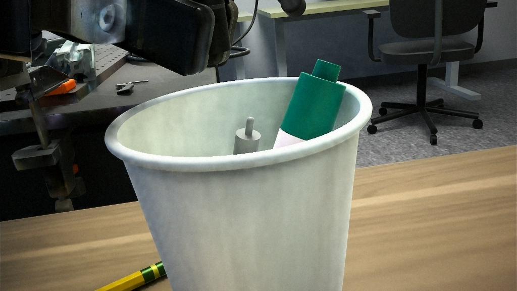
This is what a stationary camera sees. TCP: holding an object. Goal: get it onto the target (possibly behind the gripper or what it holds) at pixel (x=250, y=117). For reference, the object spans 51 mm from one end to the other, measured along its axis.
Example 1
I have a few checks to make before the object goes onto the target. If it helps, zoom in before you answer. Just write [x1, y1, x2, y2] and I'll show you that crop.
[130, 0, 310, 180]
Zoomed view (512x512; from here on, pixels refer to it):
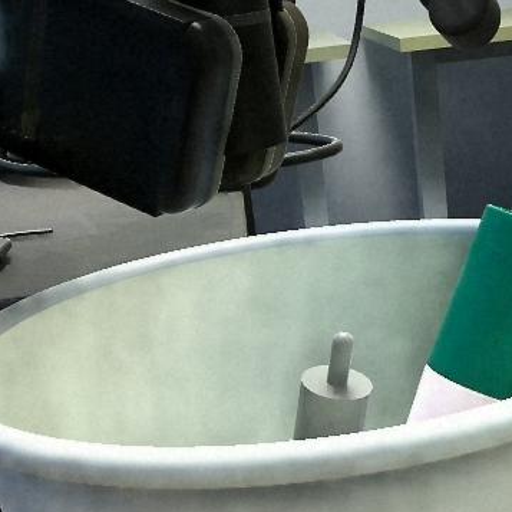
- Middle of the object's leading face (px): (234, 146)
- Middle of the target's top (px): (342, 333)
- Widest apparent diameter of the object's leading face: 108 px
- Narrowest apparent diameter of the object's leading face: 16 px
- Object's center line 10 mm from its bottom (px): (220, 55)
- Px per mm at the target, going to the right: 8.2
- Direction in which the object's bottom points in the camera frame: [0.11, 0.92, 0.37]
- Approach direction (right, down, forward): [0.10, 0.93, 0.35]
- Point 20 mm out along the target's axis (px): (324, 168)
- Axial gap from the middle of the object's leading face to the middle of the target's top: 23.7 mm
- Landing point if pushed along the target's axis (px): (261, 344)
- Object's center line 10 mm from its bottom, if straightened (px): (222, 55)
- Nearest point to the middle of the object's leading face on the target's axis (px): (320, 136)
